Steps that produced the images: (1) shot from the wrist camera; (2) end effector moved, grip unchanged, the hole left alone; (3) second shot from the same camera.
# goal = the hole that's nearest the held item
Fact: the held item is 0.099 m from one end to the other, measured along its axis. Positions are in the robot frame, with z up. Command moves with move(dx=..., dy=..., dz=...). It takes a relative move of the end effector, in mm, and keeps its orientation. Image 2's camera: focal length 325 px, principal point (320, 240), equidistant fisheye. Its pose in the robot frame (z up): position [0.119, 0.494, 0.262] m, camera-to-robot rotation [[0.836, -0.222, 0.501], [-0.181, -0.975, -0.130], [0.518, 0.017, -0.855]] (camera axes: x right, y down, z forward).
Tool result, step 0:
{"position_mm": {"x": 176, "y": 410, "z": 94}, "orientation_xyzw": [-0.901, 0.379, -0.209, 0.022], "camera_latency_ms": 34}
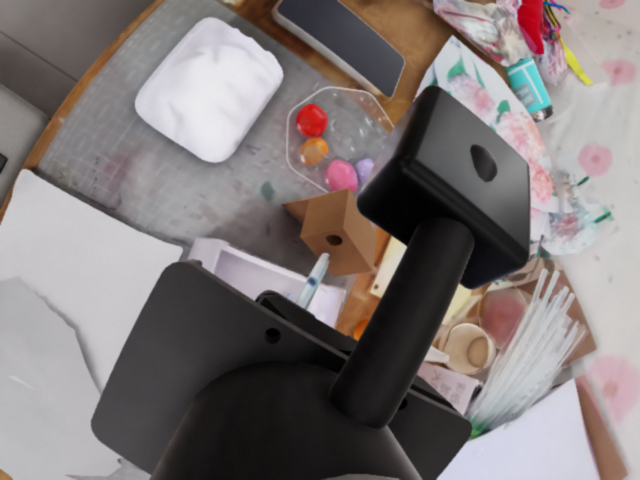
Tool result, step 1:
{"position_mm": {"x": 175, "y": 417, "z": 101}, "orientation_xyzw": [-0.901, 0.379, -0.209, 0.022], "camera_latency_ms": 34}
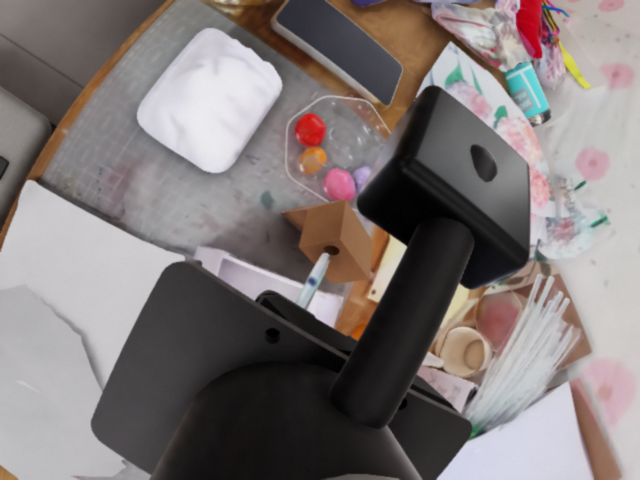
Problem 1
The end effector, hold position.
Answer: move(dx=0, dy=0, dz=0)
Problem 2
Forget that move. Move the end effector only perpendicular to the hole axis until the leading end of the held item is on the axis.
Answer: move(dx=1, dy=2, dz=4)
